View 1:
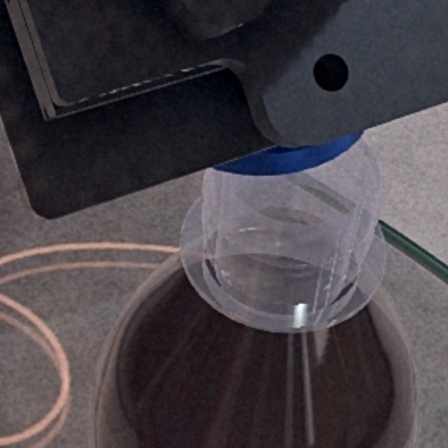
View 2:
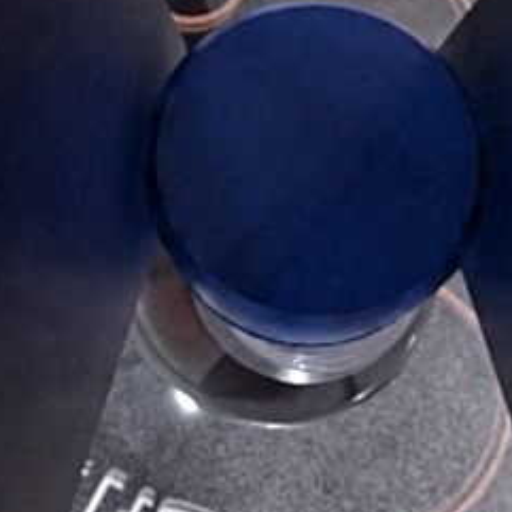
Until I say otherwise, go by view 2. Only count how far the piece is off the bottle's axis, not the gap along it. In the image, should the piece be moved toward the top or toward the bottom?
Bottom
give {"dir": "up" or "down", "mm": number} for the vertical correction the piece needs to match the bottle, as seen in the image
{"dir": "down", "mm": 6.2}
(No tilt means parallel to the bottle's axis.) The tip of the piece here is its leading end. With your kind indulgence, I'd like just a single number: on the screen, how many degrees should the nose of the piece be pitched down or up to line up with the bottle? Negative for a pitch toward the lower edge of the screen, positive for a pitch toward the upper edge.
+7°
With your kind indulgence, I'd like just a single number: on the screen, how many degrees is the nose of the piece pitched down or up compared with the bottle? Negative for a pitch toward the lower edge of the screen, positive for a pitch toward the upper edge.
-7°
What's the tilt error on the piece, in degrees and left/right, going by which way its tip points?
4° right
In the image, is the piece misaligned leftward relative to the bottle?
Yes
